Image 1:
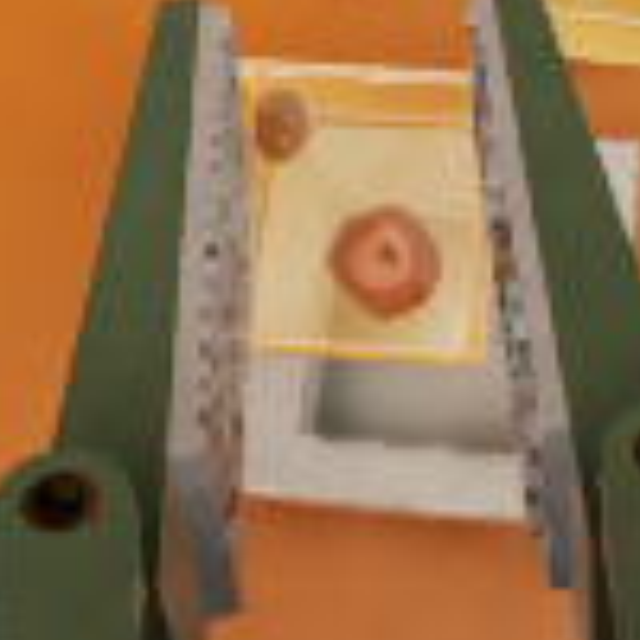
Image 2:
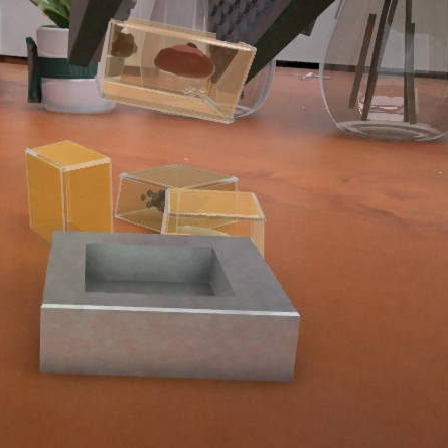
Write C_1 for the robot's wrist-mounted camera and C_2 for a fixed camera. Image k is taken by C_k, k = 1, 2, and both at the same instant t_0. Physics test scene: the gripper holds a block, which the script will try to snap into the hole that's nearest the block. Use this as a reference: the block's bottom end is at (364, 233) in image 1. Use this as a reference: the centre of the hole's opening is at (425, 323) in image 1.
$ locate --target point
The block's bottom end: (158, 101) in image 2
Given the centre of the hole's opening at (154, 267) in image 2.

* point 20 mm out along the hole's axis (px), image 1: (397, 294)
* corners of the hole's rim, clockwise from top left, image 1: (326, 196), (553, 209), (529, 457), (296, 436)
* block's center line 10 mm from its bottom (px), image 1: (360, 215)
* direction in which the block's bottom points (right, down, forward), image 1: [0.04, 0.40, 0.92]
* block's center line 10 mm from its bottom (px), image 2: (168, 55)
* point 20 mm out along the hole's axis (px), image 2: (159, 182)
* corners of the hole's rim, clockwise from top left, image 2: (85, 242), (212, 247), (236, 296), (84, 291)
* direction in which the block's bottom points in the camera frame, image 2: [-0.19, 0.93, 0.31]
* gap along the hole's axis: 37.5 mm
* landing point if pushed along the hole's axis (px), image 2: (148, 262)
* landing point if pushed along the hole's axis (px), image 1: (421, 297)
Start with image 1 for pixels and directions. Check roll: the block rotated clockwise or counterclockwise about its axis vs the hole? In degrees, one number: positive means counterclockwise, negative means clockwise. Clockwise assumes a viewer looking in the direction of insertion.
2
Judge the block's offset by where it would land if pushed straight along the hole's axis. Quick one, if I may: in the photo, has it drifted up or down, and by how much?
Up, 3.7 mm
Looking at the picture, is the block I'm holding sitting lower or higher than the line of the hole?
higher
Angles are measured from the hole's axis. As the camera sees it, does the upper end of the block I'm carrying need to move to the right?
No
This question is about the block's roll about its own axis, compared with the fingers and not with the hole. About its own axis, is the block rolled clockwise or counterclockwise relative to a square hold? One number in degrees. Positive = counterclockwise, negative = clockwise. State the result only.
-9
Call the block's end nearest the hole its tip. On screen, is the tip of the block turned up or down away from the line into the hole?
up
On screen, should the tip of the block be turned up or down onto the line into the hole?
down
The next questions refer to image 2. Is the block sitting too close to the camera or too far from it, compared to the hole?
Too far
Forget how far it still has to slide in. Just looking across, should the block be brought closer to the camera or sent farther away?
closer
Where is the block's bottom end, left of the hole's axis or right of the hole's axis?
left
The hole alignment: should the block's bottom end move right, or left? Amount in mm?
1.3 mm right
